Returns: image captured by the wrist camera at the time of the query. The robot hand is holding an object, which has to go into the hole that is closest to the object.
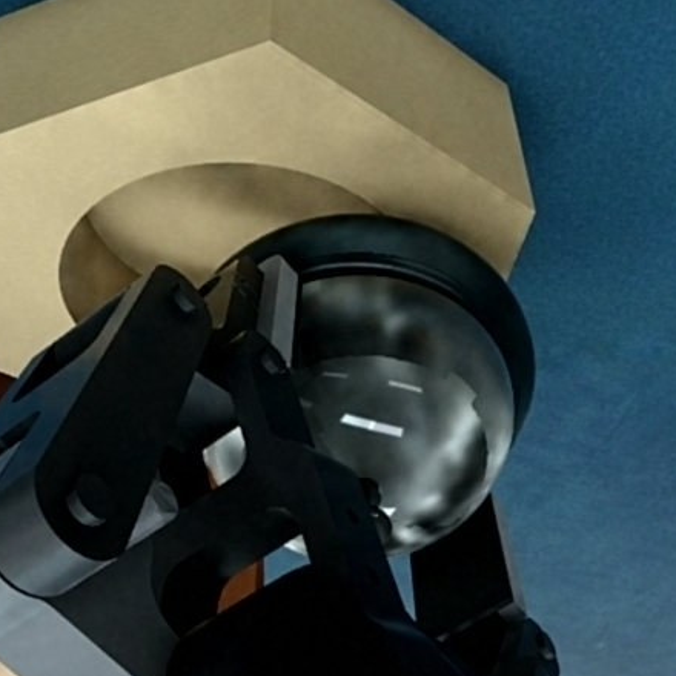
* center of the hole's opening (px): (244, 296)
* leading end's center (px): (355, 377)
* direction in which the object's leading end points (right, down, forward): [-0.07, -0.48, 0.88]
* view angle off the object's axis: 32.1°
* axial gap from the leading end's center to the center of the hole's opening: 20.1 mm
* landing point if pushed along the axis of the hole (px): (352, 310)
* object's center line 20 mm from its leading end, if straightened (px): (359, 453)
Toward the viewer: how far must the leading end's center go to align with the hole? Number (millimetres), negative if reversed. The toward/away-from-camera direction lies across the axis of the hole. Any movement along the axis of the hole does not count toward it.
4.8
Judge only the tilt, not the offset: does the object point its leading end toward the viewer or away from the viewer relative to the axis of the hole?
away
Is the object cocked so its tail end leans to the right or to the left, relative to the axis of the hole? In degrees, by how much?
left, 1.2°
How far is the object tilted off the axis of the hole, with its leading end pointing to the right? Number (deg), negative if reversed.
1.2
